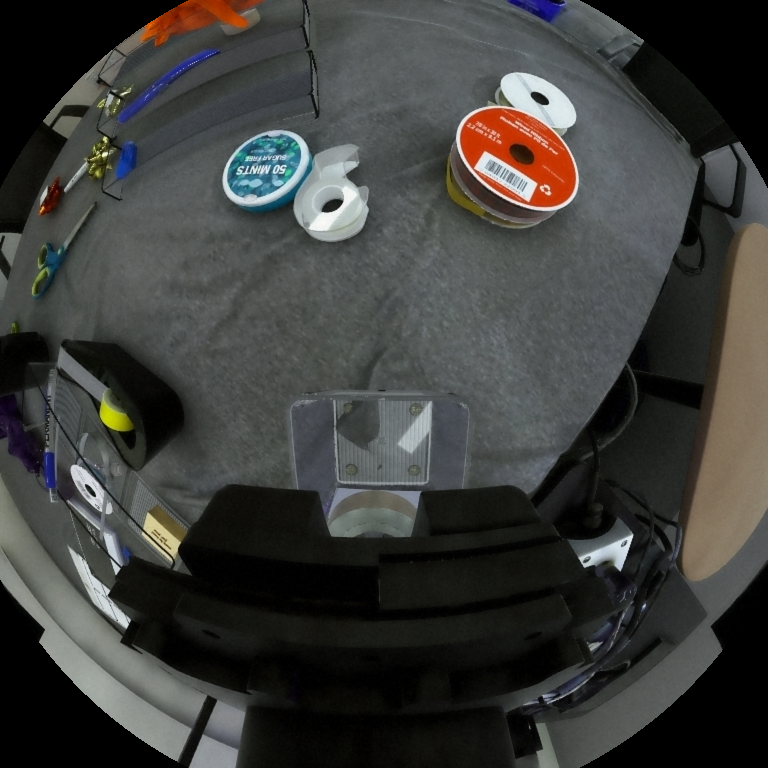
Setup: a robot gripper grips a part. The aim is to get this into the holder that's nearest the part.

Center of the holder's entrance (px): (379, 484)
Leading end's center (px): (375, 530)
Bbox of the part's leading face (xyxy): [328, 489, 423, 564]
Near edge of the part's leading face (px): (378, 490)
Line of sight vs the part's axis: 36.2°
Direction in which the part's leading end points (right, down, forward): [0.00, -0.14, 0.99]
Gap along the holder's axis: 9.8 mm
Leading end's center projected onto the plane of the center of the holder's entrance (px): (376, 520)

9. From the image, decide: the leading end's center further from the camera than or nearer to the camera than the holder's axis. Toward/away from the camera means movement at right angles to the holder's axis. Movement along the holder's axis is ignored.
Further

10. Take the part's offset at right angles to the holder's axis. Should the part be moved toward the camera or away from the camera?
toward the camera
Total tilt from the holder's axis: 1.4°
